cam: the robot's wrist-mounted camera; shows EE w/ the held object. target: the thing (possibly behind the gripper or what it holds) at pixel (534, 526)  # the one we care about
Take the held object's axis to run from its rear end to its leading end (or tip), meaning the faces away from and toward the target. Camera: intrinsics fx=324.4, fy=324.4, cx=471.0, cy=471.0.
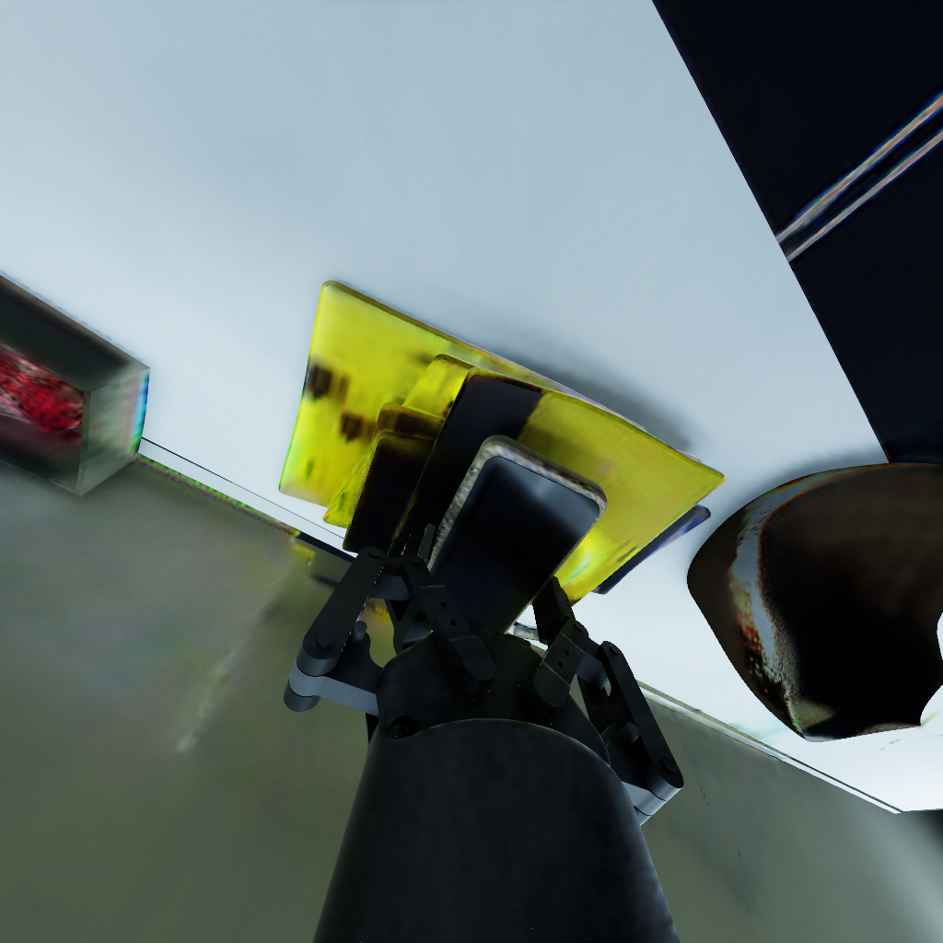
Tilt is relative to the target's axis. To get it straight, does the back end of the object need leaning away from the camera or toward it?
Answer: Away from the camera

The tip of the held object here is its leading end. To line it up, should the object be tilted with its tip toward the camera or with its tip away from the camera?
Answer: Tilt it 10° with its tip toward the camera.

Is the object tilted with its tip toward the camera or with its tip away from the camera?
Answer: It's tilted 10° with its tip away from the camera.

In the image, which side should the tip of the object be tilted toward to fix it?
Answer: Left

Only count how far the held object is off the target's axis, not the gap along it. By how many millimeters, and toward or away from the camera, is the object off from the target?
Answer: 8 mm toward the camera.

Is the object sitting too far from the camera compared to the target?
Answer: No

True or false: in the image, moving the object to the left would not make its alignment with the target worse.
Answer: False

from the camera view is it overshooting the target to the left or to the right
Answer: to the left
